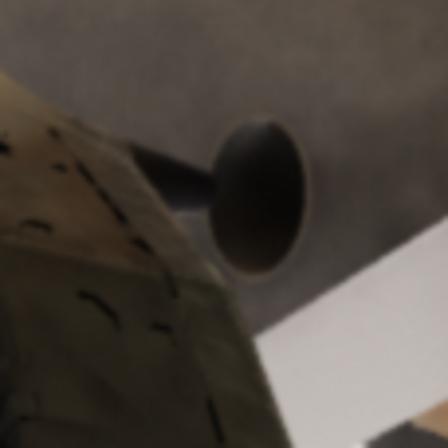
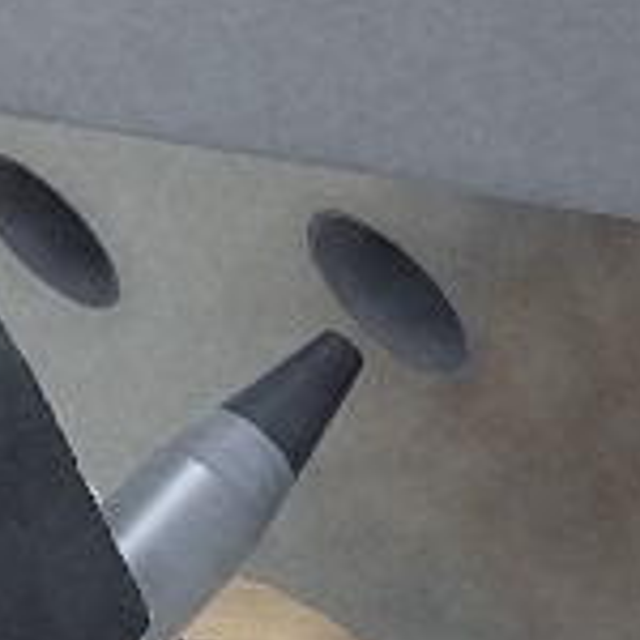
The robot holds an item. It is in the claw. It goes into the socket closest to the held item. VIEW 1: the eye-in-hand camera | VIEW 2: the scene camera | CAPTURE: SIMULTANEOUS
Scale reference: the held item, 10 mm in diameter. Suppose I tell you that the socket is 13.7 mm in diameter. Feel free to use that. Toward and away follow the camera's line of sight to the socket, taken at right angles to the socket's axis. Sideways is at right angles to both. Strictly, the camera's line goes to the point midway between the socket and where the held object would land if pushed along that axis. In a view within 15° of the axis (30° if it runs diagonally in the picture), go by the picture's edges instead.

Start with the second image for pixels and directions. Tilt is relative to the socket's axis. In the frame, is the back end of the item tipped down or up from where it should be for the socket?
down
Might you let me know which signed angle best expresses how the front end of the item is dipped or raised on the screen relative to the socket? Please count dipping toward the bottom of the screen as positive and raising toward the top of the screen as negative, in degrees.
-2°
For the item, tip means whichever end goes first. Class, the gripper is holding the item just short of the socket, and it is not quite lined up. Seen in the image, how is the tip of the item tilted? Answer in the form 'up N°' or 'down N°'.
up 2°
